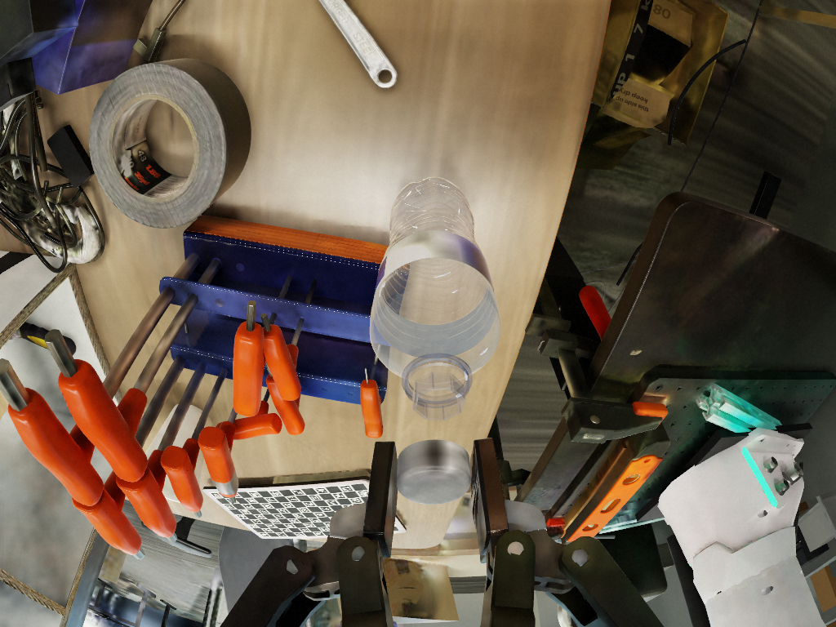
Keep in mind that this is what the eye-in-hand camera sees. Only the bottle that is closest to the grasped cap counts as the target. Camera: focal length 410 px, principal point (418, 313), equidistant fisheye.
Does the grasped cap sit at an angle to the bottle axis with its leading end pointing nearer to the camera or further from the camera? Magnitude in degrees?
1° further
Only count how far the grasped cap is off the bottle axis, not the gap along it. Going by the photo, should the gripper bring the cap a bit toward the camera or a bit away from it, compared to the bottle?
A bit toward the camera, 2 mm.
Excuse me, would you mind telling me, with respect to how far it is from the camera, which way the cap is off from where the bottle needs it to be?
Too far from the camera
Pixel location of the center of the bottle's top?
(438, 404)
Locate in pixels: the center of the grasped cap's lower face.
(433, 461)
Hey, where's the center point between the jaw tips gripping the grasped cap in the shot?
(432, 453)
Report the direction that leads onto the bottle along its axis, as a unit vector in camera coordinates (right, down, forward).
[-0.01, -0.59, 0.80]
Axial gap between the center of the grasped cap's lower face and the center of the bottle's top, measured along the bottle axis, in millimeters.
26 mm
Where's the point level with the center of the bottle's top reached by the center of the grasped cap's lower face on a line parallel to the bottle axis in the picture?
(431, 408)
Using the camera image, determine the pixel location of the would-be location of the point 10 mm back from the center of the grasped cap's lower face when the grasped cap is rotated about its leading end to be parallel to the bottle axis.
(434, 484)
